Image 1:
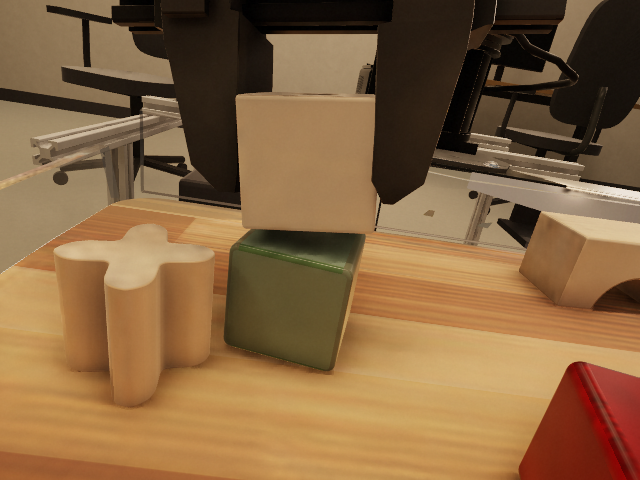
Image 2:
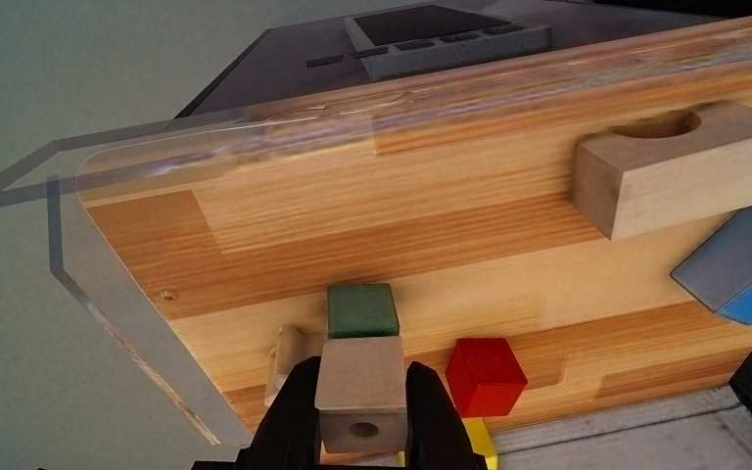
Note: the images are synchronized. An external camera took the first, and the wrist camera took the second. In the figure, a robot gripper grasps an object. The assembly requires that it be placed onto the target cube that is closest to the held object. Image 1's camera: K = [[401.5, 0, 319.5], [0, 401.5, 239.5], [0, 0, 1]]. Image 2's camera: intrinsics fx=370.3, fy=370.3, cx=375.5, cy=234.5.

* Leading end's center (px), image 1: [312, 213]
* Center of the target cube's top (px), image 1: [305, 235]
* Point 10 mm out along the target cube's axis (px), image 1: [311, 198]
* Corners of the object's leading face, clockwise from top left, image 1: [266, 196], [369, 200], [374, 235], [241, 229]
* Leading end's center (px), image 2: [366, 360]
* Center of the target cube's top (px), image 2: [363, 355]
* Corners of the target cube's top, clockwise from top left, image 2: [328, 333], [400, 329], [394, 374], [329, 379]
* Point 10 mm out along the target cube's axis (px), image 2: [366, 376]
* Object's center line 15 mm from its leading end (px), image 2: [364, 394]
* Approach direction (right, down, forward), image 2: [-0.12, -0.56, 0.82]
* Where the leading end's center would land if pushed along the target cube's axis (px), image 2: [364, 350]
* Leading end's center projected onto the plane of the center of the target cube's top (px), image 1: [310, 231]
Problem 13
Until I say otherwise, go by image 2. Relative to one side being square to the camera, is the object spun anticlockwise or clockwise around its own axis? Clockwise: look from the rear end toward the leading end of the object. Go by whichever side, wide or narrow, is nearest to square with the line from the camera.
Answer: Anticlockwise
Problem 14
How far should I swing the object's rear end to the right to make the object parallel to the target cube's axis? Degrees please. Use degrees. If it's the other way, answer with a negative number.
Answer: 8
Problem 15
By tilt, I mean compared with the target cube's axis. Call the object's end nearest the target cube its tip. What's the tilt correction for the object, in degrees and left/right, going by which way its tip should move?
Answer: 8° left
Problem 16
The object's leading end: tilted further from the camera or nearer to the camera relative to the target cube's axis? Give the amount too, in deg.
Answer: 1° further
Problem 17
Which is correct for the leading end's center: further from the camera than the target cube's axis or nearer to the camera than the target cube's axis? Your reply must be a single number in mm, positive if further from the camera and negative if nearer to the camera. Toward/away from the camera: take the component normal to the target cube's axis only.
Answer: -3.3
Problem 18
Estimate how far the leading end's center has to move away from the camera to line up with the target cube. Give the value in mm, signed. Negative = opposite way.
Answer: 3.3
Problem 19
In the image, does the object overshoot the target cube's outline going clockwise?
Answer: No.
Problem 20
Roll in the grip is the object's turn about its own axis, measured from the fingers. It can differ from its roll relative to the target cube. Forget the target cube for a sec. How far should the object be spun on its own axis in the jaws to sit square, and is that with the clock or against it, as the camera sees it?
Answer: 7 degrees with the clock
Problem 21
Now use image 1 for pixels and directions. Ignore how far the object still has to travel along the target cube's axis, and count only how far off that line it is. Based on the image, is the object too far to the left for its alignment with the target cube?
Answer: No
